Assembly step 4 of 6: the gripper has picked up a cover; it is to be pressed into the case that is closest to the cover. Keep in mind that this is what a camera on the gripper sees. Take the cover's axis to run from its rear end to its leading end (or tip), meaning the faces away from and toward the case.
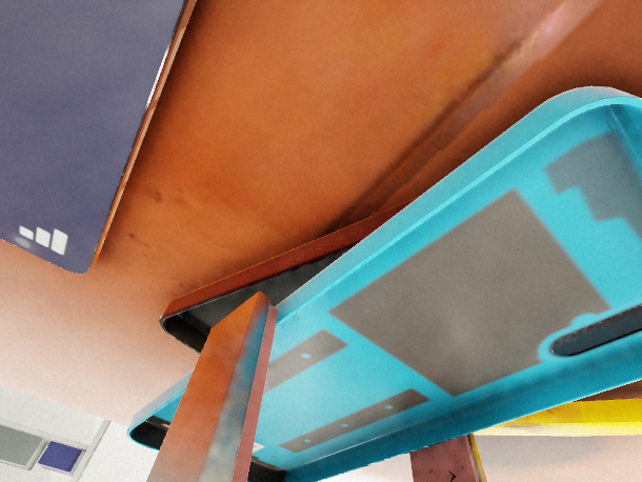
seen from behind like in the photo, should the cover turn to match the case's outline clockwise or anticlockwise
clockwise
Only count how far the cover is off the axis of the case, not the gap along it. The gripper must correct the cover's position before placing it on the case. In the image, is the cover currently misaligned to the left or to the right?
To the left
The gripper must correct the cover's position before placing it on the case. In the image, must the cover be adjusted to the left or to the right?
To the right
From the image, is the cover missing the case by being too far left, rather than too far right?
Yes
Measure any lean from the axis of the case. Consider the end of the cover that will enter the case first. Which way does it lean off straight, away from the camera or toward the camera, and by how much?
Away from the camera, 7°
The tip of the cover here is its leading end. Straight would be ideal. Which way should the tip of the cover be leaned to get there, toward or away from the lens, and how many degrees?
Toward the lens, 7°
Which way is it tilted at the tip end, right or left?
left
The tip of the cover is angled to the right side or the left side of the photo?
It is angled to the left side.
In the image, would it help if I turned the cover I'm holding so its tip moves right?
Yes
